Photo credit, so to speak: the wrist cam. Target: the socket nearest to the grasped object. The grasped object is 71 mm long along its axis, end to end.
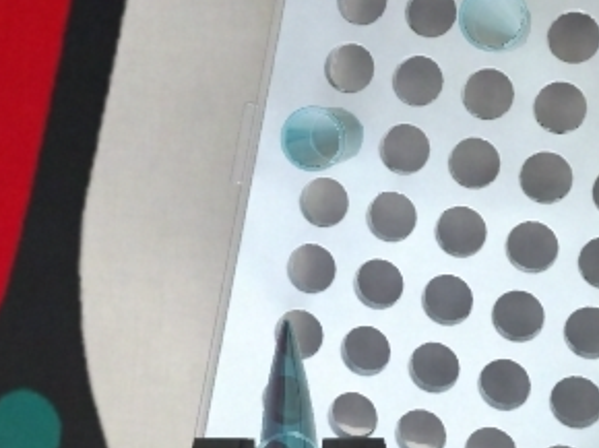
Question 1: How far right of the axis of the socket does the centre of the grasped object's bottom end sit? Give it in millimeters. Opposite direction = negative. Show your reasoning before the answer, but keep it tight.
Leading end at [287, 323], socket at [298, 334]
Gap along the axis ≈ 0.9 mm
Pushed straight in, it lands at [288, 322]
Its miss has a component of 10.4 px left
Scale that way ≈ 6.32 px/mm
Offset = 10.4 / 6.32 = 1.6 mm
Answer: -1.6
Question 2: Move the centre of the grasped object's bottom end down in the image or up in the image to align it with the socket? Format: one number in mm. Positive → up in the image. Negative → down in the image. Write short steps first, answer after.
Leading end at [287, 323], socket at [298, 334]
Gap along the axis ≈ 0.9 mm
Pushed straight in, it lands at [288, 322]
Its miss has a component of 11.1 px up in the image
Scale that way ≈ 6.42 px/mm
Offset = 11.1 / 6.42 = 1.7 mm
Answer: -1.7
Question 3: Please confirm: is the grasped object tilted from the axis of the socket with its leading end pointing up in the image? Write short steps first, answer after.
Leading end at [287, 323]
30 mm back along its center line: [288, 395]
If it were straight, that would be at [239, 361]
The difference has a component of 32.4 px down in the image
At about 7.47 px/mm, that's 32.4 / 7.47 = 4.3 mm
Its tail end leans asin(4.3 / 30) = 8° that way, so its leading end points up in the image
Answer: Yes
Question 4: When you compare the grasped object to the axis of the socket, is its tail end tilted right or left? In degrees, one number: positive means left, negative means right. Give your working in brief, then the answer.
Leading end at [287, 323]
30 mm back along its center line: [288, 395]
If it were straight, that would be at [239, 361]
The difference has a component of 47.1 px right
At about 7.32 px/mm, that's 47.1 / 7.32 = 6.4 mm
Its tail end leans asin(6.4 / 30) = 12° that way, so its leading end points left
Answer: -12
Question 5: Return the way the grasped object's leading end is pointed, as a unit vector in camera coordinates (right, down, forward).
[0.06, -0.16, 0.99]
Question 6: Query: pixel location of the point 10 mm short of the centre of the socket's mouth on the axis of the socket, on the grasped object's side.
[284, 346]
